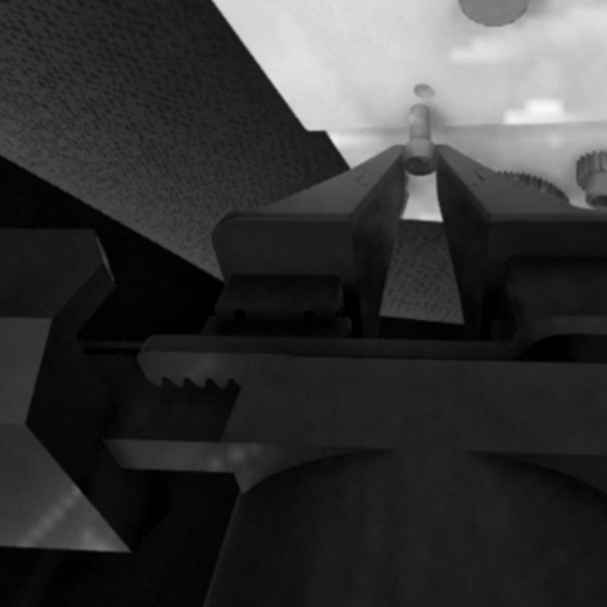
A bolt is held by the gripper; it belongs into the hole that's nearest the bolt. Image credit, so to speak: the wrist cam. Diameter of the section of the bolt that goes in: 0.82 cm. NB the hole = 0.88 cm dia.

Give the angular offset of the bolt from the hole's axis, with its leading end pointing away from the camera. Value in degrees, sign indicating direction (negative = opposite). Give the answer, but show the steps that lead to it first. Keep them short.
If it were straight, the bolt would be seen about 49° from end-on
It's seen about 46° from end-on
Its tail end leans 49 - 46 = 3° towards the camera, so its leading end points away from the camera
Final answer: 3
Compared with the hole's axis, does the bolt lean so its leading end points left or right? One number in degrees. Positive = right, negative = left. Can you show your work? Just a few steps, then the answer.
Leading end at (419, 110)
20 mm back along its center line: (420, 148)
If it were straight, that would be at (407, 147)
The difference has a component of 12.4 px right
At about 2.63 px/mm, that's 12.4 / 2.63 = 4.7 mm
Its tail end leans asin(4.7 / 20) = 14° that way, so its leading end points left
Final answer: -14
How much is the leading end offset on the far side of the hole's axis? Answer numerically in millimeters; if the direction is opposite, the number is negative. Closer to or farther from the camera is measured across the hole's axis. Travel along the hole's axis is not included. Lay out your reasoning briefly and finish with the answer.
Leading end at (419, 110), hole at (424, 92)
Gap along the axis ≈ 8.9 mm
Pushed straight in, it lands at (424, 95)
Its miss has a component of 3.2 px away from the camera
Scale that way ≈ 1.63 px/mm
Offset = 3.2 / 1.63 = 2.0 mm
Final answer: 2.0
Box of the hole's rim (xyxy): [413, 84, 434, 99]
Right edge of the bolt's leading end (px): (429, 111)
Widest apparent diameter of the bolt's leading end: 20 px
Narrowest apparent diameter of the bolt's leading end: 14 px
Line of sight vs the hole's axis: 46°
